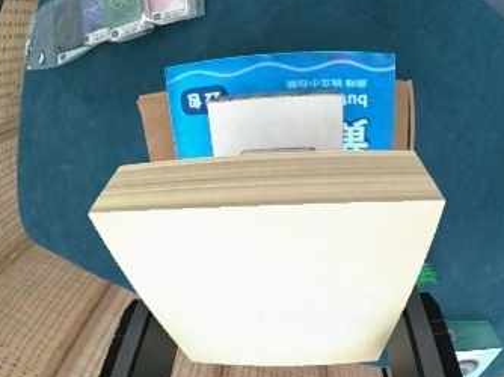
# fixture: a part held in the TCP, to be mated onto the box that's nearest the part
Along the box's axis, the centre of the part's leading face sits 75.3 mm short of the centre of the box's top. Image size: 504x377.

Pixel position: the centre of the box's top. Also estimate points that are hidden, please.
(280, 199)
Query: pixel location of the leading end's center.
(274, 263)
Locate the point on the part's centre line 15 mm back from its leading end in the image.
(271, 306)
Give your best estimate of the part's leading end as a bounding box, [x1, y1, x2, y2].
[119, 146, 414, 322]
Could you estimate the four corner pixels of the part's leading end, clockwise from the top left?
(119, 166), (414, 146), (372, 319), (198, 322)
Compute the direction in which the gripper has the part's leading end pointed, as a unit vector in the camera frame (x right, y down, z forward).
[0.03, -0.65, 0.76]
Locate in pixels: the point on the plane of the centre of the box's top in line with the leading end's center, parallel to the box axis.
(282, 176)
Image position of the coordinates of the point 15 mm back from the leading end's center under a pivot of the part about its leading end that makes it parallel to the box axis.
(270, 298)
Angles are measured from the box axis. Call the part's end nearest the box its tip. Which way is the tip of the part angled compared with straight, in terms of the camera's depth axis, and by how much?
Toward the camera, 13.4°
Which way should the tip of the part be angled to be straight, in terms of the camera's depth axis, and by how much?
Away from the camera, 13.4°
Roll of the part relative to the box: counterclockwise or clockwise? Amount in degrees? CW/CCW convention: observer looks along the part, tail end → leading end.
counterclockwise, 1.0°
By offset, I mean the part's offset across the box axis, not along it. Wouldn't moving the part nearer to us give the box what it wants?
No
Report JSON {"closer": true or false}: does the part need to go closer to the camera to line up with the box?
{"closer": false}
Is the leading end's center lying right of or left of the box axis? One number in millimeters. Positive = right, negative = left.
0.0
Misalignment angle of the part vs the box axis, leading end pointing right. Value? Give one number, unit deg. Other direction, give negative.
-1.7
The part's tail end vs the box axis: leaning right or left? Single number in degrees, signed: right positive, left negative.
1.7
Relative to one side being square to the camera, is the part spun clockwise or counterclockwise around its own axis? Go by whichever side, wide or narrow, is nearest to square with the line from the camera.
counterclockwise
